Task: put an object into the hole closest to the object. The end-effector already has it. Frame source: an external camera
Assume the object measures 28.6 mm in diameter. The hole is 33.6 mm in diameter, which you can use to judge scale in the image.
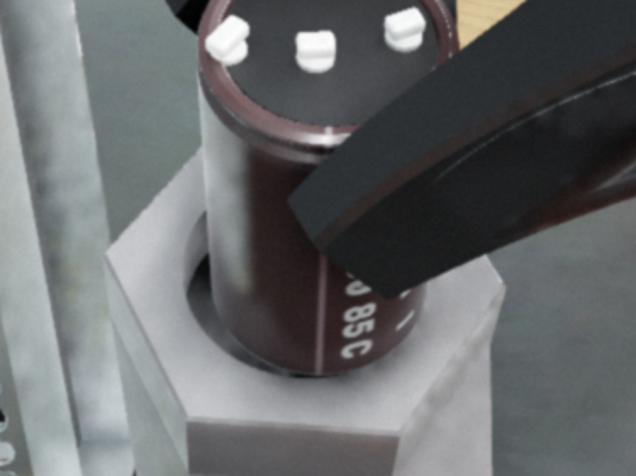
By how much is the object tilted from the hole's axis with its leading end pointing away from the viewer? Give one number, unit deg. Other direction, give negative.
-1

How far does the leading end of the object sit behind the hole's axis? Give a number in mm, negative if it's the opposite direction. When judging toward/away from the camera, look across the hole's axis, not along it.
-3.7

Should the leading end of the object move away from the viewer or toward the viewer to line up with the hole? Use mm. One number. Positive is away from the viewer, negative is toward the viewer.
3.7

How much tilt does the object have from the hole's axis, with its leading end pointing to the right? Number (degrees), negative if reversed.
1

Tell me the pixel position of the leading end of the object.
(319, 286)

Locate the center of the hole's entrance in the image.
(306, 269)

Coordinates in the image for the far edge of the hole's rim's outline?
(314, 169)

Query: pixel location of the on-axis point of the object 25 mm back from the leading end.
(324, 176)

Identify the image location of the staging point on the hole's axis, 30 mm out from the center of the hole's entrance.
(316, 137)

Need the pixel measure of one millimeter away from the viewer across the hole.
6.2

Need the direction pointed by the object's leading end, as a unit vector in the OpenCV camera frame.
[-0.08, 0.54, 0.84]

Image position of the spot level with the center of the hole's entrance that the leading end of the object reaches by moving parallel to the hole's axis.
(318, 293)

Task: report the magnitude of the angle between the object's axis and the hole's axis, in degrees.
2
